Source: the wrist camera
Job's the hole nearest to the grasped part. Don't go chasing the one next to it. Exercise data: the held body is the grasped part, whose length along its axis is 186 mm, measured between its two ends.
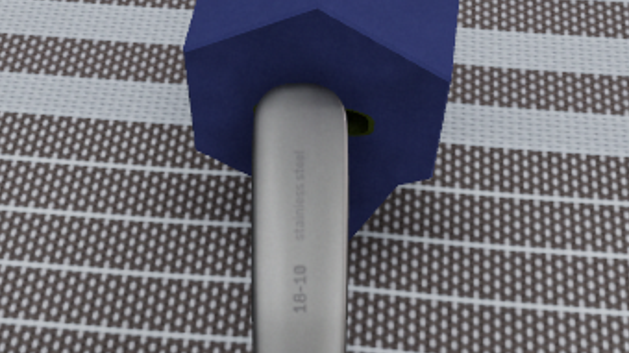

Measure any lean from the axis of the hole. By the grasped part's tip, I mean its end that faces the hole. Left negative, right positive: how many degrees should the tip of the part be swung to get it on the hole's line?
8.9°

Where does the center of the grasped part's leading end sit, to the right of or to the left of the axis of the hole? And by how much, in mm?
2.8 mm left

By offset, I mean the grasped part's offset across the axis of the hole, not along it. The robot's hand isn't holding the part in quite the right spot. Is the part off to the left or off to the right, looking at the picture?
It's off to the left.

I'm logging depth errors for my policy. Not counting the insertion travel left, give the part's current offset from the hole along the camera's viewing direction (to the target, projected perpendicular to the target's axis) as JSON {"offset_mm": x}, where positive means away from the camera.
{"offset_mm": -6.9}

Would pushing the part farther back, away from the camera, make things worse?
No

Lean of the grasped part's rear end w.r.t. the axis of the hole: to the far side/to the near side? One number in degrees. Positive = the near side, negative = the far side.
-4.7

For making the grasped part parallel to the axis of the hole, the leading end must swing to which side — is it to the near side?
No
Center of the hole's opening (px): (313, 118)
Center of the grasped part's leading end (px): (300, 84)
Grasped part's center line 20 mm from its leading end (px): (299, 204)
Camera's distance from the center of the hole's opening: 15.5 cm
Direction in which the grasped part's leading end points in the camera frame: [0.01, -0.90, 0.43]
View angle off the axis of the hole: 48.9 deg
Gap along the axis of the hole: 0.2 mm
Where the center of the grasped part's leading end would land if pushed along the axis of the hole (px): (300, 83)
